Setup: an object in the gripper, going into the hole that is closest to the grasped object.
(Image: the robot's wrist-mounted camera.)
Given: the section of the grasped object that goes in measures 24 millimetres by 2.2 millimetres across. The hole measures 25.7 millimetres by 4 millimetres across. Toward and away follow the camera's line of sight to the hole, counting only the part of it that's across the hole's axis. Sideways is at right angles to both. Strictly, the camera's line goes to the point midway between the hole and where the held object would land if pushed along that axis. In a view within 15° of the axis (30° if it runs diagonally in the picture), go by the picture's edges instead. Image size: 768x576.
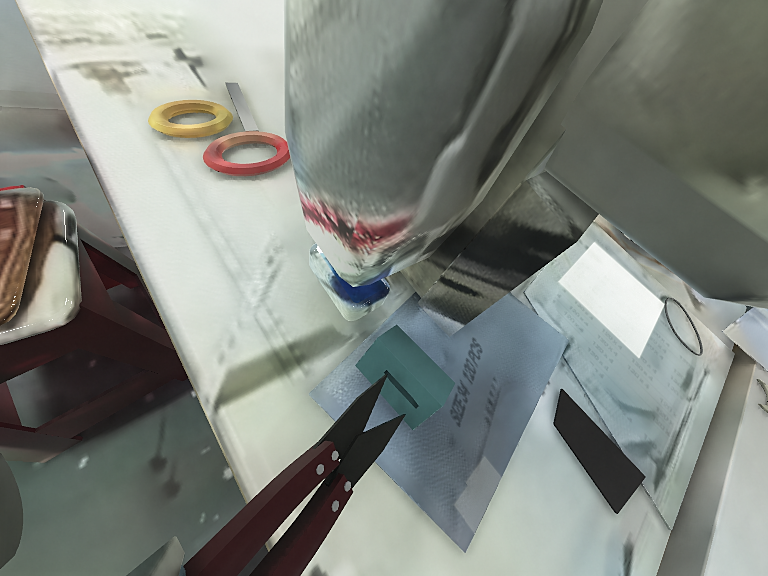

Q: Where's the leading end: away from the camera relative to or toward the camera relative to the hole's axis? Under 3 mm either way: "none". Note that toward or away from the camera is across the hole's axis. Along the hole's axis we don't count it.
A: toward

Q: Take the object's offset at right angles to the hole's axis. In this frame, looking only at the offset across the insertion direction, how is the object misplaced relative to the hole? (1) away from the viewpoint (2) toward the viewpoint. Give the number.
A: 2

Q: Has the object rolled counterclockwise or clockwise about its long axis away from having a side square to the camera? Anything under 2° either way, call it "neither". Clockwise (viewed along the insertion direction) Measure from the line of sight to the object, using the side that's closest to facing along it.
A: clockwise

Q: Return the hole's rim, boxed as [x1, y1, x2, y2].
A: [383, 370, 419, 408]

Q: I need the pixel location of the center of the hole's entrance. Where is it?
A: (401, 389)

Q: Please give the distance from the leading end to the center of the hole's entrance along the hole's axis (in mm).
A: 13

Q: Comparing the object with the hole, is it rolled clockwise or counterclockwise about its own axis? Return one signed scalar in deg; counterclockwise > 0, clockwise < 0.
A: -27.0

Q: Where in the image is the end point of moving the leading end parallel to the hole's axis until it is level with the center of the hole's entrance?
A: (406, 381)

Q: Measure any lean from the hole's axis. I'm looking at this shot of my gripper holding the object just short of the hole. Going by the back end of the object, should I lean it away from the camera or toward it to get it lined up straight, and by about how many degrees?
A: Toward the camera, 5.5°

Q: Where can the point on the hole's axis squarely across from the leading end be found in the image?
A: (389, 402)

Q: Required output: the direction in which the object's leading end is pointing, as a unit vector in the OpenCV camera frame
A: [0.54, -0.27, 0.80]

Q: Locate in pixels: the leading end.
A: (395, 393)
